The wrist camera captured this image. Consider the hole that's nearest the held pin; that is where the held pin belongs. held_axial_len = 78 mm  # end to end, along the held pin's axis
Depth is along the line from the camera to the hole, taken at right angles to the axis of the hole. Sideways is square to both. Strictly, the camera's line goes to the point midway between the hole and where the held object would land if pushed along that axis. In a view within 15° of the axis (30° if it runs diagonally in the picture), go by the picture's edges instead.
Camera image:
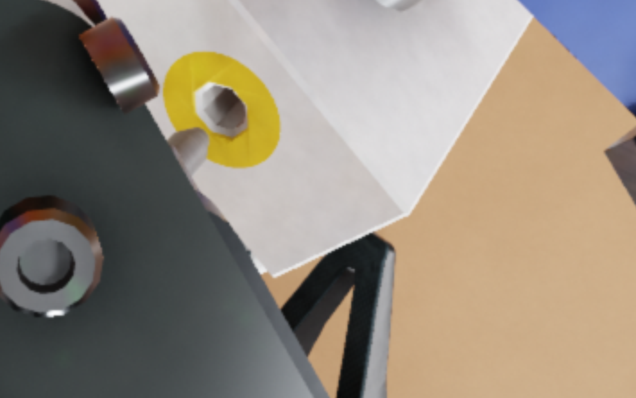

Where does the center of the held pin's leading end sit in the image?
[200, 136]

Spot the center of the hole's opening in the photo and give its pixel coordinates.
[220, 111]

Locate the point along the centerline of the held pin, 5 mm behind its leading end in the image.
[187, 149]

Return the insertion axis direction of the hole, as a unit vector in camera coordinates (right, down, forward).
[0.52, -0.52, 0.68]

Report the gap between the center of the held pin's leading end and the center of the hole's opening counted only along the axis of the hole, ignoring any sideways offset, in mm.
8.7 mm

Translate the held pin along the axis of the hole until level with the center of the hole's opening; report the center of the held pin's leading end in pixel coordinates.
[222, 112]

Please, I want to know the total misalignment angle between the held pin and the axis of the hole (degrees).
2°
